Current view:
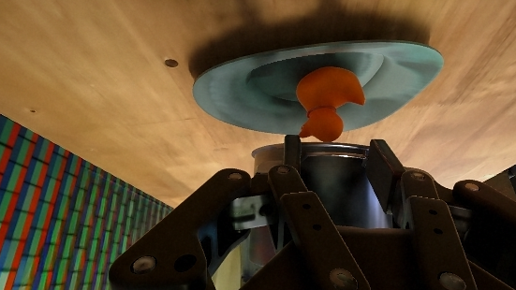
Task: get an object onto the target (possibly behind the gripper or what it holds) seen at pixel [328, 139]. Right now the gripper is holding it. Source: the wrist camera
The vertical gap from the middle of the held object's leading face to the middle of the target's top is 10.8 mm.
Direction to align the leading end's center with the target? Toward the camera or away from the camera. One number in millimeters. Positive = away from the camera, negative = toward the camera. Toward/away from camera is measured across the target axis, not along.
-1.4
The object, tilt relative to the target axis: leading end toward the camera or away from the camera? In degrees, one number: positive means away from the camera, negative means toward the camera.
-9
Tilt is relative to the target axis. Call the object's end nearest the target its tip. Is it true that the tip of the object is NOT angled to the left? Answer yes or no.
yes
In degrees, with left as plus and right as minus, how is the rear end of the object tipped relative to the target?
+9°
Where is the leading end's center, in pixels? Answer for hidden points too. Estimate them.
(320, 156)
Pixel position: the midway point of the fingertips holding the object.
(332, 152)
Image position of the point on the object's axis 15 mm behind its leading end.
(320, 178)
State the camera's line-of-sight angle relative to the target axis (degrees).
68
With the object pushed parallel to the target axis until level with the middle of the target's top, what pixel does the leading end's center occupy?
(318, 141)
